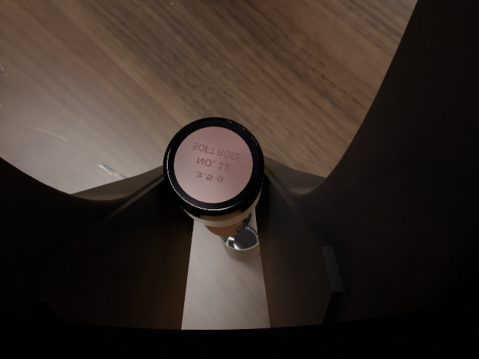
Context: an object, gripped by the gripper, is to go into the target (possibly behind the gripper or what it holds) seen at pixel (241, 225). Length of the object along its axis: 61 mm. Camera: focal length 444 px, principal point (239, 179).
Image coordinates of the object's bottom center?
(226, 211)
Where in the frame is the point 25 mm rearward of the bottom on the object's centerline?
(222, 197)
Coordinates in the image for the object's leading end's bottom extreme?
(226, 237)
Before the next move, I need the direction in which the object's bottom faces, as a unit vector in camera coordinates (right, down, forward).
[0.01, 0.21, 0.98]
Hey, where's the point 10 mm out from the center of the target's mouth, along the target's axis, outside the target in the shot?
(241, 220)
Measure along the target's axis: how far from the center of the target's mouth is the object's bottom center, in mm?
Can't tell exactly when looking along the axis: probably 25 to 43 mm. A look from the side would settle it.
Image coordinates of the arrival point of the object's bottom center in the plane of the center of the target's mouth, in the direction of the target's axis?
(229, 226)
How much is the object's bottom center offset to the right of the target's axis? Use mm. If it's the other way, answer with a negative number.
-4.4
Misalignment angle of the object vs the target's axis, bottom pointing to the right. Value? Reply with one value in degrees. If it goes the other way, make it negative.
0
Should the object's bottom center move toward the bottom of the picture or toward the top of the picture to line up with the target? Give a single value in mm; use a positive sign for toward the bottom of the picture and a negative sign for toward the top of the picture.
-0.3
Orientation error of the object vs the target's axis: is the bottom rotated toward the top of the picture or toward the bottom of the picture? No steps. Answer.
up
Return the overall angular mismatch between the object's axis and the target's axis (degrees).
3°
